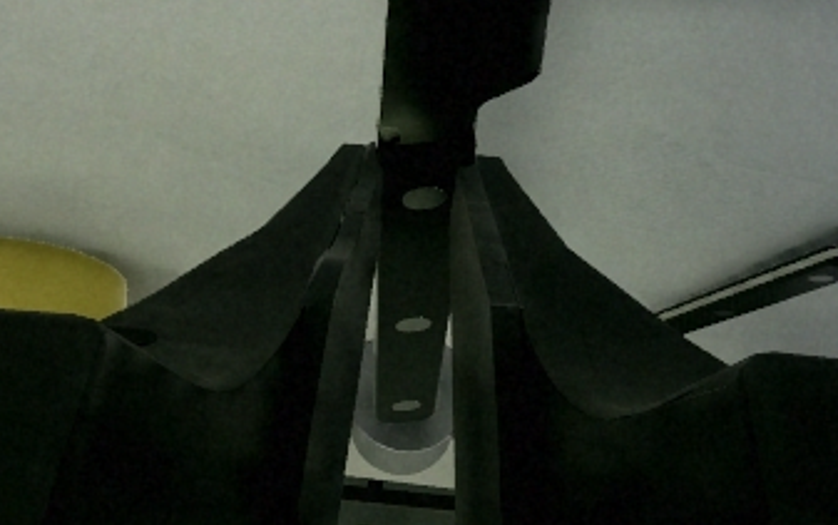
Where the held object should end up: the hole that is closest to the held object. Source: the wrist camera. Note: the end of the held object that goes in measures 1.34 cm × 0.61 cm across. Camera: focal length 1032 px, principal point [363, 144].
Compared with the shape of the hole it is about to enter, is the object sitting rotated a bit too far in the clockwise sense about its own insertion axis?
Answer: No
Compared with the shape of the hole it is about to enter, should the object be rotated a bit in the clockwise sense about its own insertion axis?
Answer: Yes
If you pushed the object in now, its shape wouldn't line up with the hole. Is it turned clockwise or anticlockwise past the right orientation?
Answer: It's turned anticlockwise past it.
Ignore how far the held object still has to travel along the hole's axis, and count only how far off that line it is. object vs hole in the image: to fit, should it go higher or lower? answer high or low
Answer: high
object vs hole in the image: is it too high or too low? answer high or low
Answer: low
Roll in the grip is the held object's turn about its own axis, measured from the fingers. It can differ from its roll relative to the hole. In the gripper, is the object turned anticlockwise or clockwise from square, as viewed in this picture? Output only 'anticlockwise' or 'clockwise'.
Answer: anticlockwise
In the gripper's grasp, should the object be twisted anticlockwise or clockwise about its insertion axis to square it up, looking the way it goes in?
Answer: Clockwise
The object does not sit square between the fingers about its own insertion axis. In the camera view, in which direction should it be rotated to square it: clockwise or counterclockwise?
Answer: Clockwise
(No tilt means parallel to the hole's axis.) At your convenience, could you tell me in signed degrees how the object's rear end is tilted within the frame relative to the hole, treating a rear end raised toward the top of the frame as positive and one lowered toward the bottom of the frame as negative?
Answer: +8°
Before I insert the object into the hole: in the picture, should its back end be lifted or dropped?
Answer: Dropped
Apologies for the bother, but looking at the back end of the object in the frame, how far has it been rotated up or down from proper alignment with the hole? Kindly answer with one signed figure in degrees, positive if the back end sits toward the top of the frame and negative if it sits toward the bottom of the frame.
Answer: +8°
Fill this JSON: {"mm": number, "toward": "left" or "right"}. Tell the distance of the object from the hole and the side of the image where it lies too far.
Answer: {"mm": 1.2, "toward": "left"}
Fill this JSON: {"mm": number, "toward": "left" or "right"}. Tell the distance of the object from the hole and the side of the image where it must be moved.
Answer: {"mm": 1.2, "toward": "right"}
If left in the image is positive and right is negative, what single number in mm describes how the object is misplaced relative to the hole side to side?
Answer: +1.2 mm
